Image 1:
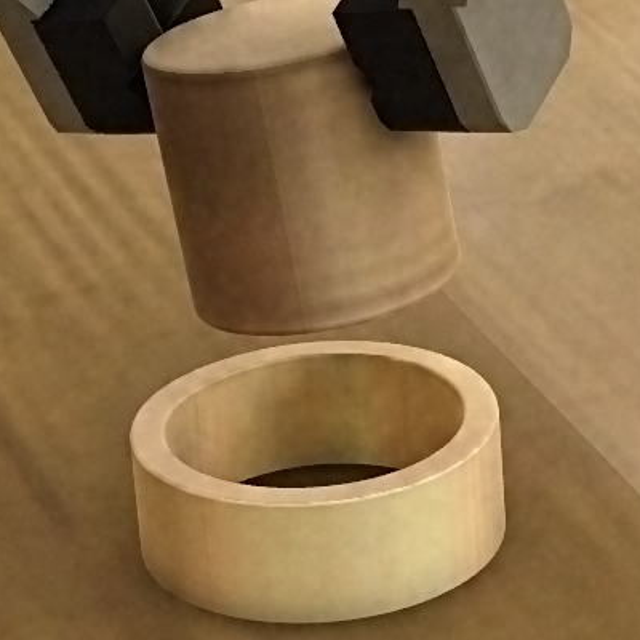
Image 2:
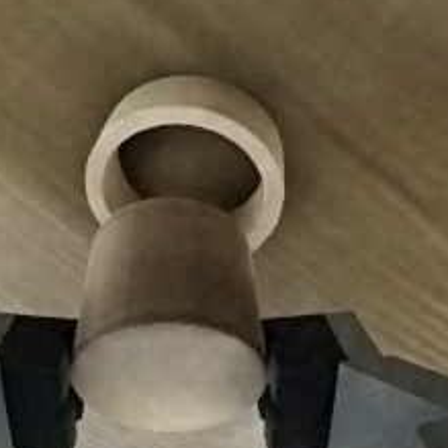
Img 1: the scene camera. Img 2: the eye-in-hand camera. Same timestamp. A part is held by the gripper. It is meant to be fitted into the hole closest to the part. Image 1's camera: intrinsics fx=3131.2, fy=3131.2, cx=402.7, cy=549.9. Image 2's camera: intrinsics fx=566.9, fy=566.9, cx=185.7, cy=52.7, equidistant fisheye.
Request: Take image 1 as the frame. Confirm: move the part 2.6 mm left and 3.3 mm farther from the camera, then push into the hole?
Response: No. That move goes the wrong way. Tilt the part's tail end 6° right and 5° closer to the camera, pivoting on its leading end. Shift the part 2.6 mm left and 3.3 mm closer to the camera. Then slide it straight in.
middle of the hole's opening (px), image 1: (314, 418)
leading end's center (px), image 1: (328, 288)
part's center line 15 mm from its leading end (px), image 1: (302, 155)
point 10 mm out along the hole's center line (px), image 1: (307, 335)
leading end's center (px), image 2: (170, 257)
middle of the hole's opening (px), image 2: (182, 196)
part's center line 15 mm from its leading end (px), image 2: (169, 317)
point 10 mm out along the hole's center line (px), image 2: (175, 227)
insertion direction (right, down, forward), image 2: [0.13, -0.36, 0.93]
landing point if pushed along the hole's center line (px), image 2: (180, 213)
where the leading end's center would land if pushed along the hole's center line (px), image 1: (337, 403)
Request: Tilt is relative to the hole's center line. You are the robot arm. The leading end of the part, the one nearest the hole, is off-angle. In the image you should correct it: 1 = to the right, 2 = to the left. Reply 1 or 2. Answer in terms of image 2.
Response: 1
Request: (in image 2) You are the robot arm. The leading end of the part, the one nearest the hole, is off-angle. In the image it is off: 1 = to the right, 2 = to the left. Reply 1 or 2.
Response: 2
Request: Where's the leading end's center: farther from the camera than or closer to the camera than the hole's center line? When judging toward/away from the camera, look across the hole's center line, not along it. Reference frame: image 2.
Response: farther
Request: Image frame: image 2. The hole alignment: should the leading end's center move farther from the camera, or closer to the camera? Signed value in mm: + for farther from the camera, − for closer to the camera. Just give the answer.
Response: -4.2
